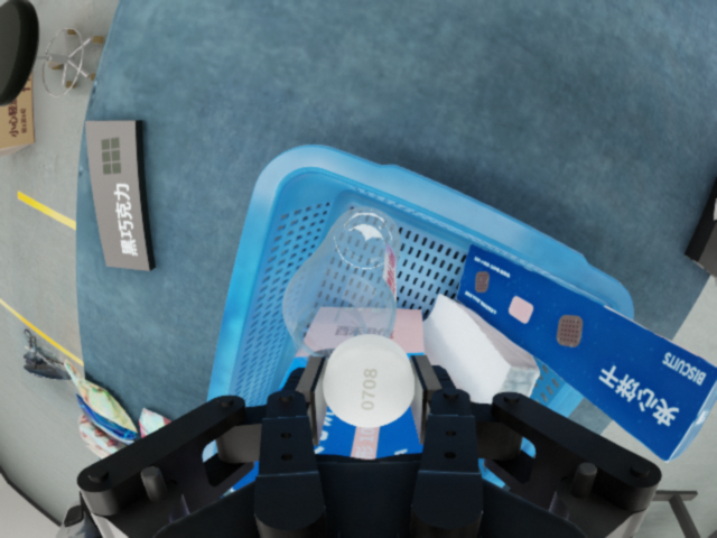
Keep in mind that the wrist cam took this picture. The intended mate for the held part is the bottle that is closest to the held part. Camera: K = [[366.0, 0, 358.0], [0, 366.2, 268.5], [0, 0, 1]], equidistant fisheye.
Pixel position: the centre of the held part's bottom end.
(368, 373)
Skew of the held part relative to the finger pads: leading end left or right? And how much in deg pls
0°
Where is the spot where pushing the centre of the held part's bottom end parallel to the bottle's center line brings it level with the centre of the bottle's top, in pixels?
(369, 366)
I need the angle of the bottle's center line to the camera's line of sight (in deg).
36°
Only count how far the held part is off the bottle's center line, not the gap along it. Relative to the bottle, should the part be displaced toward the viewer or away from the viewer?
Toward the viewer
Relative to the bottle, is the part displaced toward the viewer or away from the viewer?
Away from the viewer
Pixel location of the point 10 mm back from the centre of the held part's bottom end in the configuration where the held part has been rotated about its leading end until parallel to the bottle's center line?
(366, 387)
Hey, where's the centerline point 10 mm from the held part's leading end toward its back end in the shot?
(368, 382)
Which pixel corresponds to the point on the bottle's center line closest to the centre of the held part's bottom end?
(321, 355)
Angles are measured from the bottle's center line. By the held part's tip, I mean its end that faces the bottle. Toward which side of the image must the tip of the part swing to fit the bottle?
Right
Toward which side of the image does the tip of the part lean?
Left
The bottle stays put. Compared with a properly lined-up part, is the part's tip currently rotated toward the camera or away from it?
The tip is rotated 15° away from the camera.
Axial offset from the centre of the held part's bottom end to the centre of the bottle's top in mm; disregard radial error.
4.9 mm
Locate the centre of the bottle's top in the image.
(324, 349)
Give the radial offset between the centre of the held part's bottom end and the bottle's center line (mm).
21.3 mm
